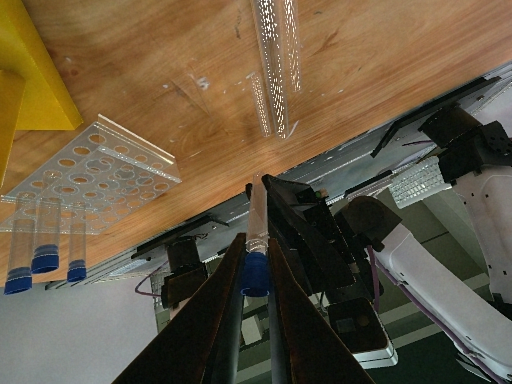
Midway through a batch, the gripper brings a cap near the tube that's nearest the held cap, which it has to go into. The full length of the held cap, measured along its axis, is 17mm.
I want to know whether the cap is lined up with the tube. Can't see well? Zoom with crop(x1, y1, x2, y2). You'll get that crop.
crop(200, 210, 300, 310)
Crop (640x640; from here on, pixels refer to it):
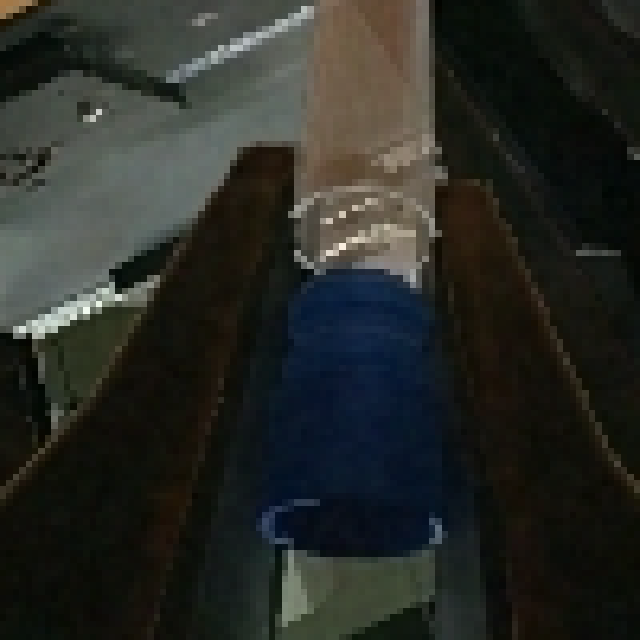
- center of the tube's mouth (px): (361, 237)
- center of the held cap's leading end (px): (360, 294)
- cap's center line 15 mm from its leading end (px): (352, 502)
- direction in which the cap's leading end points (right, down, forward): [0.04, -0.68, 0.73]
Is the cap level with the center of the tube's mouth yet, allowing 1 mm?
no
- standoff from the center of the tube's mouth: 3.9 mm
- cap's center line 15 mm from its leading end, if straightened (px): (351, 488)
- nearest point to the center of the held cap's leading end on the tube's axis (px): (359, 278)
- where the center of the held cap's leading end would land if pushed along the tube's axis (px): (362, 253)
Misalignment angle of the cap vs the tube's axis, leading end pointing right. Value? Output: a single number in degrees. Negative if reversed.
0
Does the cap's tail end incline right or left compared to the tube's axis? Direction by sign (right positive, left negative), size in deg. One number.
0
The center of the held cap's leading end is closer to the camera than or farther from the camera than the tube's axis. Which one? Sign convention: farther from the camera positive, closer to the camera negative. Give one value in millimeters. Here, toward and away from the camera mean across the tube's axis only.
2.1
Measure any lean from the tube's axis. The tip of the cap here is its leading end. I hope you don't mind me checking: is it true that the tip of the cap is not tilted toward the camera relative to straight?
No
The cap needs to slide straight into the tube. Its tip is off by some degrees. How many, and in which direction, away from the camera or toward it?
9 degrees, toward the camera.
